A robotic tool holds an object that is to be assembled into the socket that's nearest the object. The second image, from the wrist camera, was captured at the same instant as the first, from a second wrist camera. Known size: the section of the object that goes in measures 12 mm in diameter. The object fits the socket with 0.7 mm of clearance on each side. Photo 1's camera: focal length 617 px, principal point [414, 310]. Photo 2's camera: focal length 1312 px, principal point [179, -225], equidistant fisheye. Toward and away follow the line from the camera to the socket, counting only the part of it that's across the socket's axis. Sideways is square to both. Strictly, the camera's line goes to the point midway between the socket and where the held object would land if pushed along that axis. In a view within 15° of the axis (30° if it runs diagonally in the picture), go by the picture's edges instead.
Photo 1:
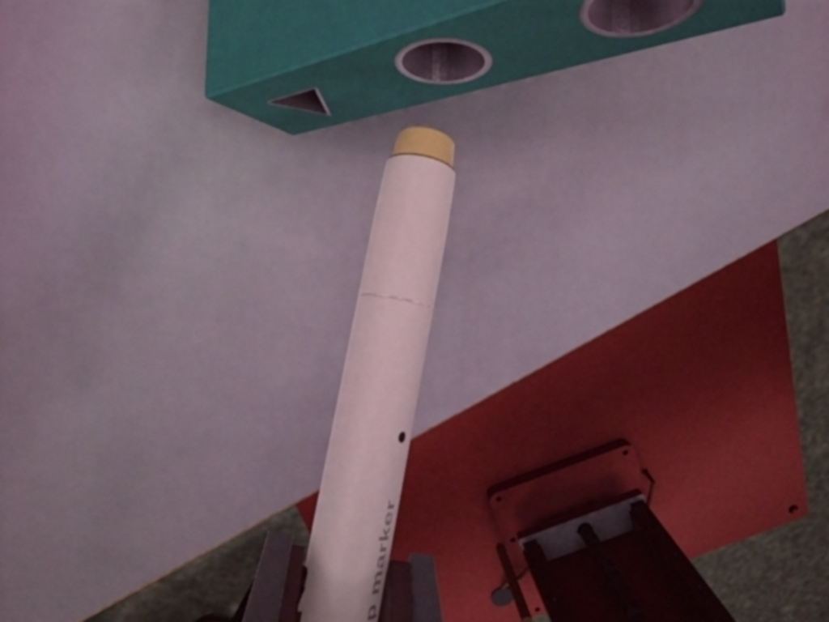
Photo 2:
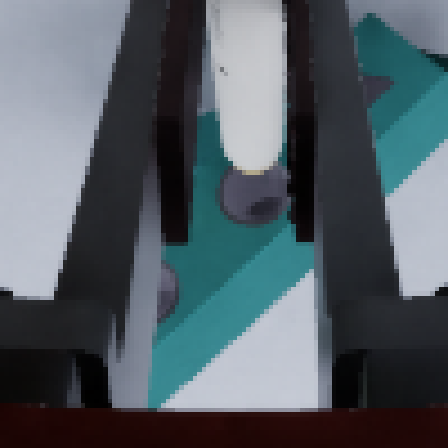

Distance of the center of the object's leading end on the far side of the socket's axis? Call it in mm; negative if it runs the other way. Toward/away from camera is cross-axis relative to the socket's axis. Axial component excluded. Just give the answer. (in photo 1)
3.1
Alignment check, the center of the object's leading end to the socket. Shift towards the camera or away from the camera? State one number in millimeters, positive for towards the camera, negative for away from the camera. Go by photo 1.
3.1
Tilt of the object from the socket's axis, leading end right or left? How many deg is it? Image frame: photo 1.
Right, 9°
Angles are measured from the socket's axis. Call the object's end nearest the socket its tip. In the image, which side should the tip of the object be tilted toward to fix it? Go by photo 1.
Left
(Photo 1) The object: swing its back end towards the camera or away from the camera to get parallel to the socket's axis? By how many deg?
Away, 4°
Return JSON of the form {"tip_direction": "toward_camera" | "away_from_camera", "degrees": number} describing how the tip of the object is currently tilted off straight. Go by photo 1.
{"tip_direction": "away_from_camera", "degrees": 4}
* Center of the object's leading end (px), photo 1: [426, 138]
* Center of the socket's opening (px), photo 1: [443, 62]
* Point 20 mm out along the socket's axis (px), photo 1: [440, 184]
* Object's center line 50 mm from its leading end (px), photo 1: [369, 442]
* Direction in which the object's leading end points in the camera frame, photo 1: [0.18, -0.97, 0.13]
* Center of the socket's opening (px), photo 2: [254, 191]
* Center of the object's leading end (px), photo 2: [253, 152]
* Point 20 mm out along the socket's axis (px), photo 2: [235, 152]
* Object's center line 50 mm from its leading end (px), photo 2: [247, 40]
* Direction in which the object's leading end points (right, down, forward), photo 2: [0.07, 0.62, 0.79]
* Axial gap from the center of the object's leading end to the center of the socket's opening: 11.4 mm
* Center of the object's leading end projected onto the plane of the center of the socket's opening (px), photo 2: [263, 174]
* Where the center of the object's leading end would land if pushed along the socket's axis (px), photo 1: [428, 71]
